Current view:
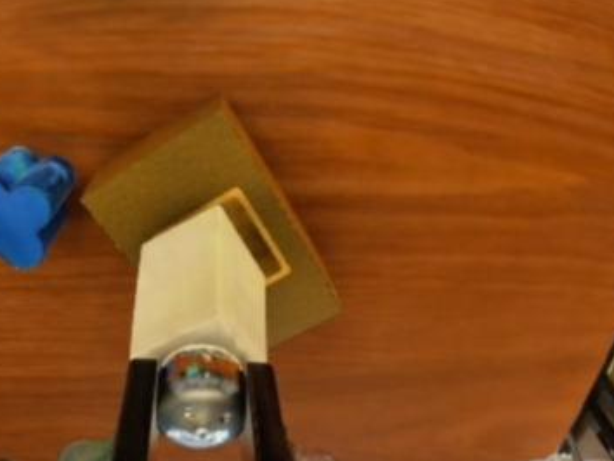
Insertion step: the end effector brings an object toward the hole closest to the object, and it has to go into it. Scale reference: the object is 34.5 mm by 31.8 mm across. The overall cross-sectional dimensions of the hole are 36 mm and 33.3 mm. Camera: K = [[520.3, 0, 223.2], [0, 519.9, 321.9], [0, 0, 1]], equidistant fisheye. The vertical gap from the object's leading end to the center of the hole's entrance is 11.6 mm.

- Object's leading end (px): [204, 260]
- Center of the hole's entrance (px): [222, 254]
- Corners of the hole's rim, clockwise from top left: [159, 239], [236, 195], [283, 269], [210, 308]
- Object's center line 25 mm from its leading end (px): [203, 301]
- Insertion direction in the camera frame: [-0.02, -0.56, 0.83]
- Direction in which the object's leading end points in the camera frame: [-0.02, -0.61, 0.79]
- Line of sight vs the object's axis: 31.0 deg
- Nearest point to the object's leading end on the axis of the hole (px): [223, 269]
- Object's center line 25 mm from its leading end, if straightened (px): [203, 296]
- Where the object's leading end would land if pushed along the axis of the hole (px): [204, 246]
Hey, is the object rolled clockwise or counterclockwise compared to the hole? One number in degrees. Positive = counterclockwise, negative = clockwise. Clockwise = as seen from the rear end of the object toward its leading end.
-1.9
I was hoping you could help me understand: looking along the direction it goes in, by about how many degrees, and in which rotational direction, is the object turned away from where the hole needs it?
1.9° clockwise
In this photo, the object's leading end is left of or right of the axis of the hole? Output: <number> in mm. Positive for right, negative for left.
-7
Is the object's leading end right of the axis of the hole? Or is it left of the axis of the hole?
Left
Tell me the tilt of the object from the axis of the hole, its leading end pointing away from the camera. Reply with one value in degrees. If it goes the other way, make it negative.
-3.8
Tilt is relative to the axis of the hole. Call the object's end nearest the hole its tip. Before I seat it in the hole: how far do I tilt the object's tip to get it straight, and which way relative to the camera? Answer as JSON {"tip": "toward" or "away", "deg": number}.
{"tip": "away", "deg": 3.8}
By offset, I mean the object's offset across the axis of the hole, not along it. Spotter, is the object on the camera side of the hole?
Yes
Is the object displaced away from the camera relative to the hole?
No
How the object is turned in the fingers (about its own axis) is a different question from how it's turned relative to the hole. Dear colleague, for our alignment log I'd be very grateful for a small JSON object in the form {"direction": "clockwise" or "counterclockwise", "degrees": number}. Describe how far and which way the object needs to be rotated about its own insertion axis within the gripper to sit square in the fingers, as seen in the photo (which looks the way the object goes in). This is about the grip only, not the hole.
{"direction": "clockwise", "degrees": 33.9}
